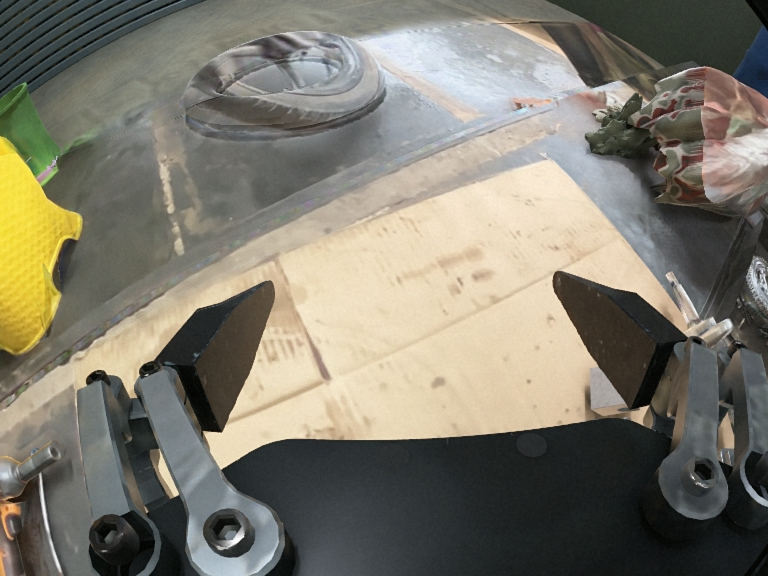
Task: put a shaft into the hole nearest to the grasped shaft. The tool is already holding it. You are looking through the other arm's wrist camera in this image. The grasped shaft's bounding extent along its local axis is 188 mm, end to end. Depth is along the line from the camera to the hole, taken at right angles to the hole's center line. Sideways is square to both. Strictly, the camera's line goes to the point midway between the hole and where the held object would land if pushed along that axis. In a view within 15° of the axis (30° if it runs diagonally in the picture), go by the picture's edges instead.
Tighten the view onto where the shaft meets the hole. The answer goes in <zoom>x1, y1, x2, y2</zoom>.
<zoom>590, 350, 690, 450</zoom>
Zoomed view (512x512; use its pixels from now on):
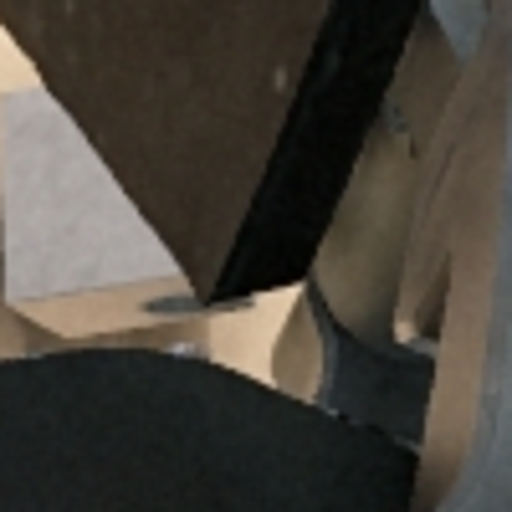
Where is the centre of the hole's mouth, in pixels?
(180, 305)
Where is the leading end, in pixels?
(189, 349)
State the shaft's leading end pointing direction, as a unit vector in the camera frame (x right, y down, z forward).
[0.18, -0.85, 0.50]
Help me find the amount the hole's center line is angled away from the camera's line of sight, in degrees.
78.4
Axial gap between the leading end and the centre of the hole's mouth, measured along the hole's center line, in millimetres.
9 mm
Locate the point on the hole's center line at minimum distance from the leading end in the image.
(181, 349)
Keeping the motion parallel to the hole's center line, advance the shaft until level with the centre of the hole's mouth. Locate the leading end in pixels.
(187, 305)
